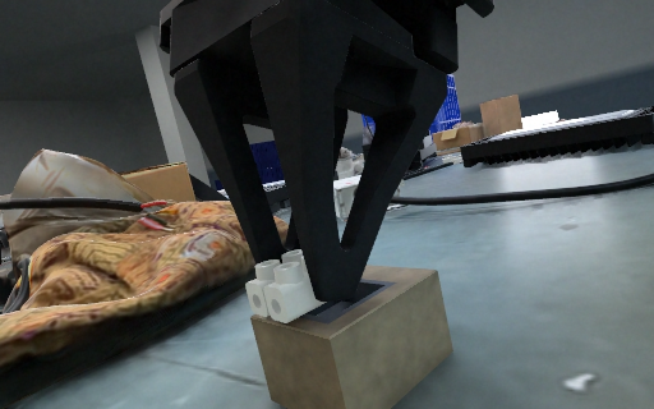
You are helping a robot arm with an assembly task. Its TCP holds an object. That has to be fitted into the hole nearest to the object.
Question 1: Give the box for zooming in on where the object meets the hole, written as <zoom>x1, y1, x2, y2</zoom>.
<zoom>170, 89, 490, 409</zoom>
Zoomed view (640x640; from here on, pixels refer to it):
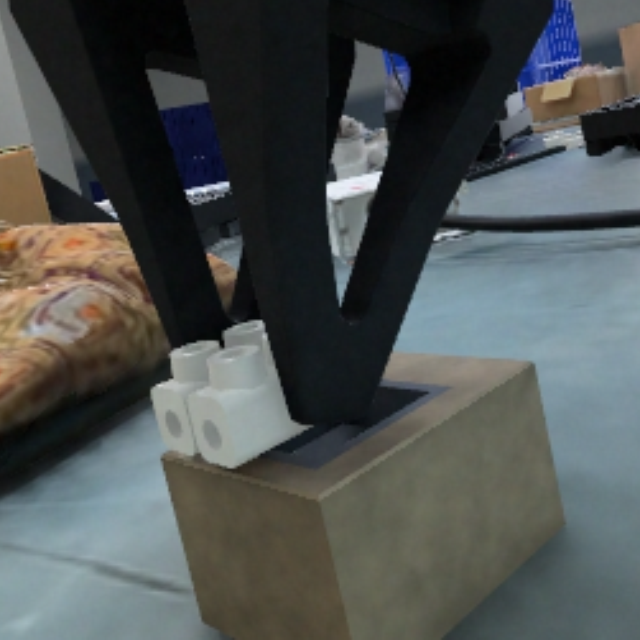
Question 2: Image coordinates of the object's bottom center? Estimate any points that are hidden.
[260, 427]
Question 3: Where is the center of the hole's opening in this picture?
[326, 415]
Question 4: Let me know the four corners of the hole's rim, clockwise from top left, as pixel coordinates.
[221, 438], [333, 380], [431, 391], [317, 459]
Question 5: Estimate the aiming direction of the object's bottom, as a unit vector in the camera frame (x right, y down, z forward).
[0.21, 0.97, 0.13]
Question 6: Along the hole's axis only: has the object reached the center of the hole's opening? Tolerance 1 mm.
no
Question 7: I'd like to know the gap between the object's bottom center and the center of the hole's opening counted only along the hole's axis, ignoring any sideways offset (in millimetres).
4 mm
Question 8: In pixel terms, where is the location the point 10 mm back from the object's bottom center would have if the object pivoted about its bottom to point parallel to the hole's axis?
[246, 367]
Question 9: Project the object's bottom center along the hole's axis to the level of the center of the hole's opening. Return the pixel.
[265, 449]
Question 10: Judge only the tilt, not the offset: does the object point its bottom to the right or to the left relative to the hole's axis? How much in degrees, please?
0°
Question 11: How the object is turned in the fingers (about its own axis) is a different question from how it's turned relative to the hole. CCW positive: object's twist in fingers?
-5°
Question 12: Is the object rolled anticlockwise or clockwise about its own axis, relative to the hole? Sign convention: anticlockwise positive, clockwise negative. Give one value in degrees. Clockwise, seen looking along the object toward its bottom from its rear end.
-2
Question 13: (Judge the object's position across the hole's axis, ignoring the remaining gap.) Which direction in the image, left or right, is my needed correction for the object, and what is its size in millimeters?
Right, 11 mm
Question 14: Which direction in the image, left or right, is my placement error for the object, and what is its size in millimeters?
Left, 11 mm
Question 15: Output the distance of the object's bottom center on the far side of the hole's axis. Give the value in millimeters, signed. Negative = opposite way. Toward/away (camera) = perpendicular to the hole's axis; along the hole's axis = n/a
-8
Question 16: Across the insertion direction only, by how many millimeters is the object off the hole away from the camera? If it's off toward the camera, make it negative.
-8 mm
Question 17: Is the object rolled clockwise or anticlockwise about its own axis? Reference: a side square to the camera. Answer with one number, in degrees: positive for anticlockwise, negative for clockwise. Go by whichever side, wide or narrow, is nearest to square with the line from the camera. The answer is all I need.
+33
